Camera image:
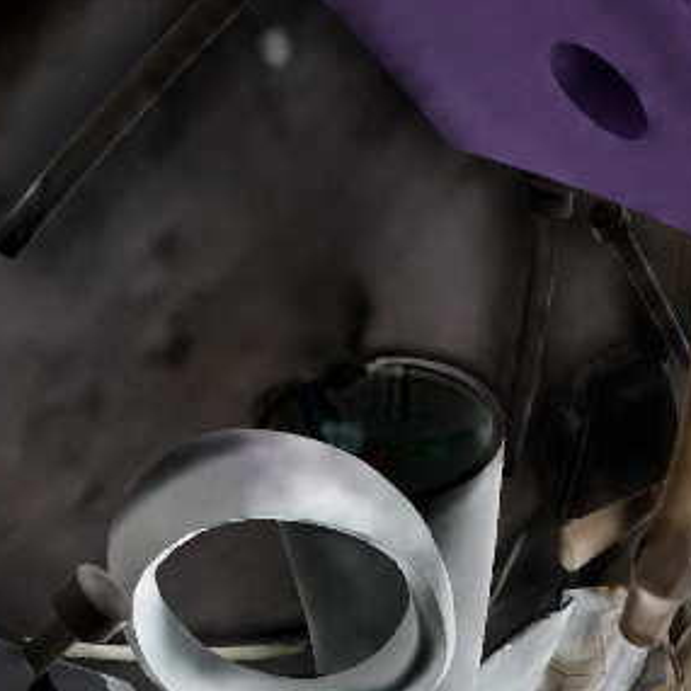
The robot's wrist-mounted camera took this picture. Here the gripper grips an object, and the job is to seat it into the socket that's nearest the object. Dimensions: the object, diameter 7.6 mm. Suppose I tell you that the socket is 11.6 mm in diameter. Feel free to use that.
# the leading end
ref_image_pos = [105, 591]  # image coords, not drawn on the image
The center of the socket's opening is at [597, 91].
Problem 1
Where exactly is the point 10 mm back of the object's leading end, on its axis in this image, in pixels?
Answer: [47, 646]

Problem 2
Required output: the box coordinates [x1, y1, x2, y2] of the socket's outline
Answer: [548, 41, 648, 141]

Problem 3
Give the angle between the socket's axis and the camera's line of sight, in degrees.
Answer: 60.9°

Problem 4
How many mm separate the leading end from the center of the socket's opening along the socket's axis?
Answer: 70.9 mm

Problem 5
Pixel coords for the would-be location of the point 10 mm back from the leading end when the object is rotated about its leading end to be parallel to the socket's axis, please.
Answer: [47, 647]

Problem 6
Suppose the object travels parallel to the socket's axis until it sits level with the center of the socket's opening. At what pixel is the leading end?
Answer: [590, 96]

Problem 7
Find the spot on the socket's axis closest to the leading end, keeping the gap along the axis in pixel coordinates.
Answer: [101, 598]

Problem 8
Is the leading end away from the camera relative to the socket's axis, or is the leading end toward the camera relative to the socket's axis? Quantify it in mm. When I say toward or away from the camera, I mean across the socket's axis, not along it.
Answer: Away, 1.9 mm

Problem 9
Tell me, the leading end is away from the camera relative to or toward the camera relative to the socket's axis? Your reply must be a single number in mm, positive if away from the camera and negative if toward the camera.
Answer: +1.9

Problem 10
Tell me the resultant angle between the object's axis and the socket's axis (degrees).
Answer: 0.9°
